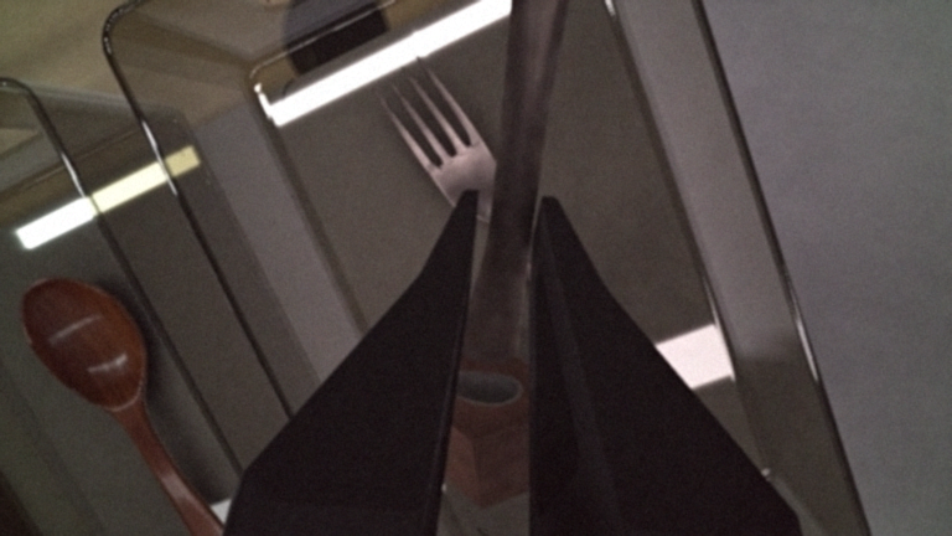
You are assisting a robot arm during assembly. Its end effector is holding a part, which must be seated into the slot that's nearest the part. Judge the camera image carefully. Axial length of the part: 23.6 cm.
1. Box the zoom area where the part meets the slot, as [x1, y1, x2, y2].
[350, 180, 650, 480]
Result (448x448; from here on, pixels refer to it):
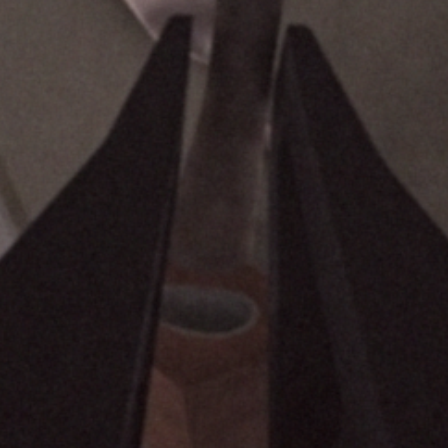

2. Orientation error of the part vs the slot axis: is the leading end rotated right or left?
left

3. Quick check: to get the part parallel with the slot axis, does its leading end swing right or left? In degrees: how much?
right, 7 degrees

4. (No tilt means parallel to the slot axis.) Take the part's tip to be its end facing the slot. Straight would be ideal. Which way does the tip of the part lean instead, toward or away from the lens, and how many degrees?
Away from the lens, 5°

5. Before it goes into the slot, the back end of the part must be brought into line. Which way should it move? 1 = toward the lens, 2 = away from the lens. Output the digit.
2

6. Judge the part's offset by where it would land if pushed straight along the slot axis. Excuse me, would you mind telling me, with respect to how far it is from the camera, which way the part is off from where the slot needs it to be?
Too far from the camera

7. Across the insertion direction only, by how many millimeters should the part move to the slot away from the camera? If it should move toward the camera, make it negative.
-6.2 mm

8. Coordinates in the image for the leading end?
(202,269)

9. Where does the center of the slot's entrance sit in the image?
(199,310)

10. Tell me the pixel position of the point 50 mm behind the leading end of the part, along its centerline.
(223,108)

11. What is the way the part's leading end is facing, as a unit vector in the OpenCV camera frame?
[-0.05, 0.65, 0.76]

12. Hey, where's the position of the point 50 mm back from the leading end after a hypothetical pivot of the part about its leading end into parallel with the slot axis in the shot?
(186,90)

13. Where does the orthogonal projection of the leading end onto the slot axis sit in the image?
(197,295)

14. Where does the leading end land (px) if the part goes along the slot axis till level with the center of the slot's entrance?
(204,284)
